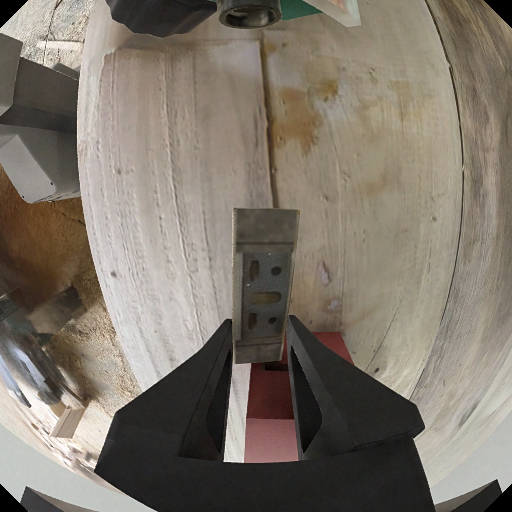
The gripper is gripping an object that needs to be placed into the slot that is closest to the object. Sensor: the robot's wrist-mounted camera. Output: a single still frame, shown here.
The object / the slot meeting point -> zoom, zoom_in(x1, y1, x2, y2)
zoom_in(130, 160, 400, 430)
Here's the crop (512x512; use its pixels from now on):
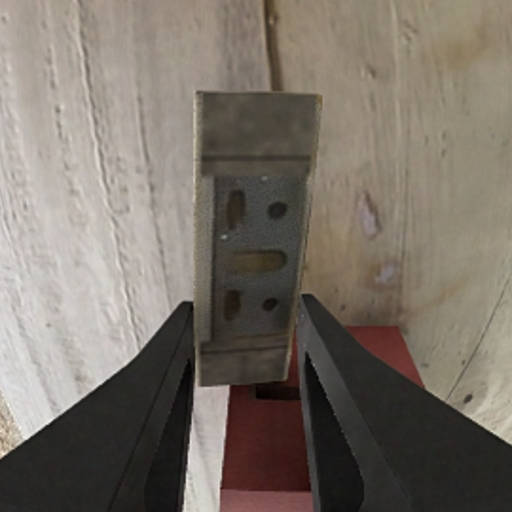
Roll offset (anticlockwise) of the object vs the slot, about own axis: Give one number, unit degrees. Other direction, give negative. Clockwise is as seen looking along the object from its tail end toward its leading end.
12
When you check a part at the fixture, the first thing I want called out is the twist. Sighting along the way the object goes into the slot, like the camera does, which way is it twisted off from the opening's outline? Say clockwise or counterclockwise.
counterclockwise
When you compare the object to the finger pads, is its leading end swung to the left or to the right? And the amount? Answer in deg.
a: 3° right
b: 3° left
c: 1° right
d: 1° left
b
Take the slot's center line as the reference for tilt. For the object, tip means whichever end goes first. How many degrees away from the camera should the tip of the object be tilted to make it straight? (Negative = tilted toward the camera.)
-4°
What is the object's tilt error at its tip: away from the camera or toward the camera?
The tip is off by 4° away from the camera.
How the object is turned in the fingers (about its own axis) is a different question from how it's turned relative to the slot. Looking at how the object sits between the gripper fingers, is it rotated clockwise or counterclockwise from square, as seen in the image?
Counterclockwise
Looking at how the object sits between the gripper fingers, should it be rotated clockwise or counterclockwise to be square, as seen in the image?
Clockwise
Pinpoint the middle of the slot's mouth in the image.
(306,394)
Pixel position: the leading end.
(241,381)
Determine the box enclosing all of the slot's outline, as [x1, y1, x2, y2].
[255, 385, 357, 400]
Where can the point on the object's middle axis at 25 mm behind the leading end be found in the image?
(245,315)
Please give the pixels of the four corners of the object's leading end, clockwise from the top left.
(194,380), (284,373), (287,380), (195,388)
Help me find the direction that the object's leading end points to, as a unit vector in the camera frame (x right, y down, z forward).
[-0.05, 0.93, 0.36]
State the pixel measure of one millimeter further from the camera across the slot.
2.3
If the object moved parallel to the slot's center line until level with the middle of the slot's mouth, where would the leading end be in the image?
(240,384)
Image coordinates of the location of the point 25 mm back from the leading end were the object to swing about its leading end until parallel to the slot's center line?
(246,311)
